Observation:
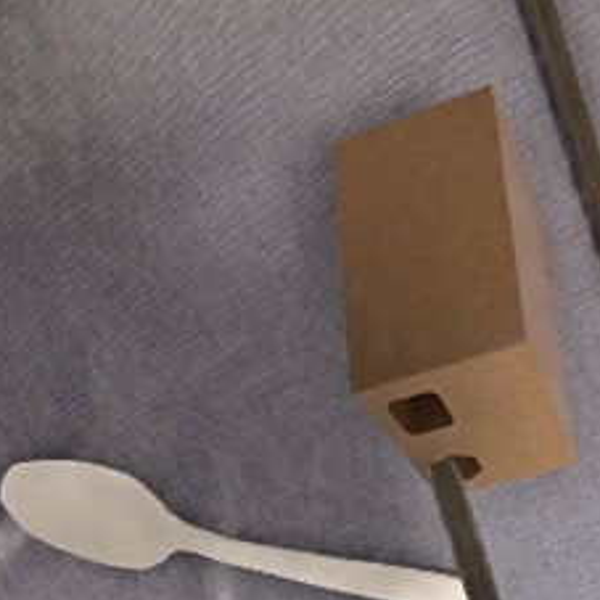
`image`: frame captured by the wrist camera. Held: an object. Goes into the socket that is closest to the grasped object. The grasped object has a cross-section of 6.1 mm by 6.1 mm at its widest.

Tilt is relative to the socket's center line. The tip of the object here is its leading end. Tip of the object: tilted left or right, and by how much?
Left by 10°

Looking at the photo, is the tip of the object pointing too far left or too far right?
It's pointing too far left.

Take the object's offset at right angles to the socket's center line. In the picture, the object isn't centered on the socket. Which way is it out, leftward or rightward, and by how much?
Rightward, 2.9 mm

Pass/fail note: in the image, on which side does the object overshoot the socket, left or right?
Right

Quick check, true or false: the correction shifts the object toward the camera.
True
